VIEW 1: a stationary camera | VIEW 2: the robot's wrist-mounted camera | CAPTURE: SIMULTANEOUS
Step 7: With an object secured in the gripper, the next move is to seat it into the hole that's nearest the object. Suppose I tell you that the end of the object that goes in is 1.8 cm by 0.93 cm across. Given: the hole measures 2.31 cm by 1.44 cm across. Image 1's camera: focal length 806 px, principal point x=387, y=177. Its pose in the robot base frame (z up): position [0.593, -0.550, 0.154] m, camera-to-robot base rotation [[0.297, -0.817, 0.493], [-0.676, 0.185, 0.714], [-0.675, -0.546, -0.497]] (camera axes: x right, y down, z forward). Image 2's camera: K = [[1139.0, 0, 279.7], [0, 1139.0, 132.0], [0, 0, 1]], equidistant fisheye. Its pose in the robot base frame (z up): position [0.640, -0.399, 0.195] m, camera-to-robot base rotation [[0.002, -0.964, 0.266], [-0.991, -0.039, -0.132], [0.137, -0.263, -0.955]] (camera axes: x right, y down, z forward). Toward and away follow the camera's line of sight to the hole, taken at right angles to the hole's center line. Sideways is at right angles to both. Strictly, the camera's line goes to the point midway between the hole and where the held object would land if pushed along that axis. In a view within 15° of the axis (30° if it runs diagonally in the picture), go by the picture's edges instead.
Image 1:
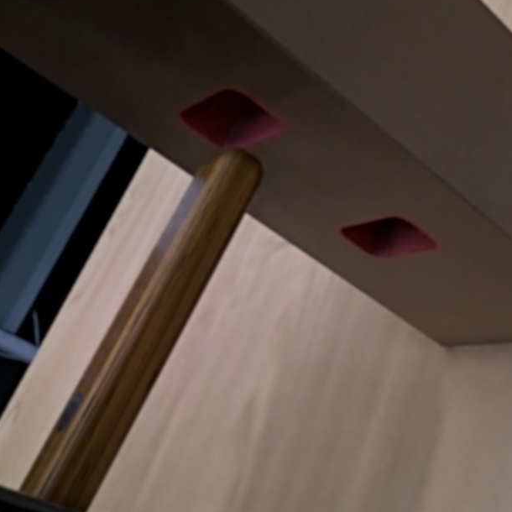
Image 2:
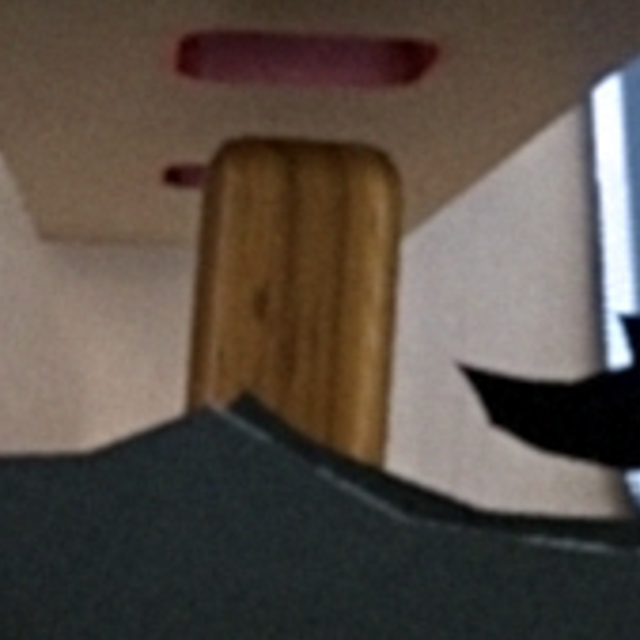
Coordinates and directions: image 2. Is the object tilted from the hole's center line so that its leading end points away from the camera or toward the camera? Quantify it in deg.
away, 2°
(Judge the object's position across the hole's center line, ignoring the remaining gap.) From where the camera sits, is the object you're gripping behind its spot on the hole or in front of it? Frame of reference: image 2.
Behind
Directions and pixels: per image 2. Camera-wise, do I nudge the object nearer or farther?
nearer
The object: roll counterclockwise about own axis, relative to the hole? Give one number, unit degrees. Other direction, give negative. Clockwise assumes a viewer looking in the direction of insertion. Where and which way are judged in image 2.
7
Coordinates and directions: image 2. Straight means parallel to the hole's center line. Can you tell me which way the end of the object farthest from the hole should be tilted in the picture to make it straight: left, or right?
Right
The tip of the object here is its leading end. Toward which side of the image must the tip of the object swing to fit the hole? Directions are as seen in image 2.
Left
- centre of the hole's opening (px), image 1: x=230, y=121
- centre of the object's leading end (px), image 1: x=238, y=158
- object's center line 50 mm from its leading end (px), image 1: x=109, y=392
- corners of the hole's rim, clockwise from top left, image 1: x=173, y=115, x=232, y=84, x=289, y=128, x=227, y=153
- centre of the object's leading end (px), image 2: x=306, y=142
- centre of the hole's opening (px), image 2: x=305, y=61
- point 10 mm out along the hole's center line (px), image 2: x=306, y=171
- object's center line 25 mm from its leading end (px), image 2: x=286, y=417
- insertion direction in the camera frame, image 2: [0.00, -0.96, 0.27]
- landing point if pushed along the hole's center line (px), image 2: x=305, y=78
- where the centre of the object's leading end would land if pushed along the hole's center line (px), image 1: x=250, y=134
